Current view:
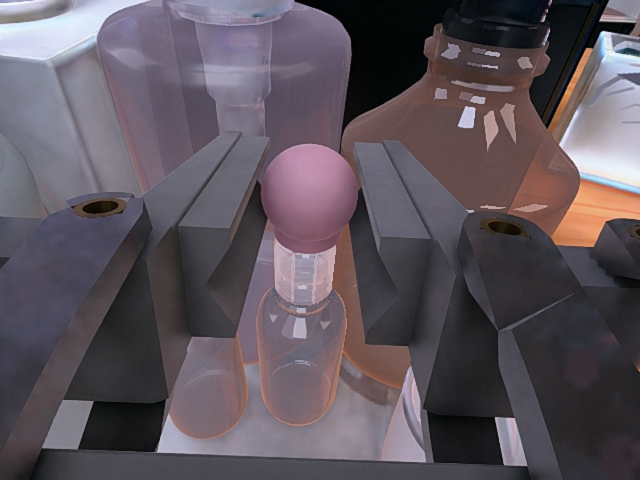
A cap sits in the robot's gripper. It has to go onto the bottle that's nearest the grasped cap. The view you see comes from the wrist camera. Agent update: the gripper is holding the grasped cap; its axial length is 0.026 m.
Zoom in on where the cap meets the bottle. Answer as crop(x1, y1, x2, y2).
crop(210, 110, 390, 290)
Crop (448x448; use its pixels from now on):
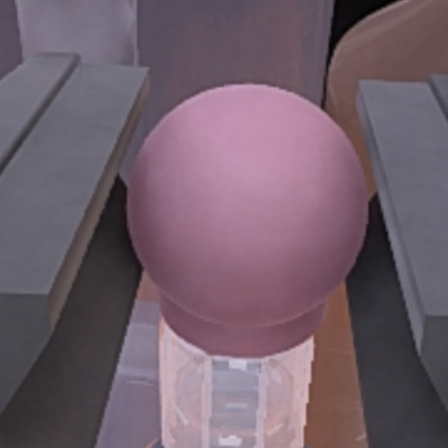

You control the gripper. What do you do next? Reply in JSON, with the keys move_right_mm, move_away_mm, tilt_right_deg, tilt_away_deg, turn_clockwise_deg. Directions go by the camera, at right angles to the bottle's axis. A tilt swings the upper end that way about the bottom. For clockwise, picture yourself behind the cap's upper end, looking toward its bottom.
{"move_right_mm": -0.4, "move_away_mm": -0.1, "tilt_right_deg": 0, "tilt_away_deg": 0, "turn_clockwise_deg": 0}

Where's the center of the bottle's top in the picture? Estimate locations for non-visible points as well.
(238,312)

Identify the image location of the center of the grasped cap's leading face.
(243,300)

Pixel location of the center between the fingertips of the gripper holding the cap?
(249,171)

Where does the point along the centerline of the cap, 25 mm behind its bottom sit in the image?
(253,107)

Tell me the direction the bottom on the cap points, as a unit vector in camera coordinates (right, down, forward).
[-0.06, 0.74, 0.67]

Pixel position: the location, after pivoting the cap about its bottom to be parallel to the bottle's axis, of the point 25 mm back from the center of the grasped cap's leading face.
(252,107)

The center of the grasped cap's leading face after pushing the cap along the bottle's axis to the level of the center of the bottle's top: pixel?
(242,311)
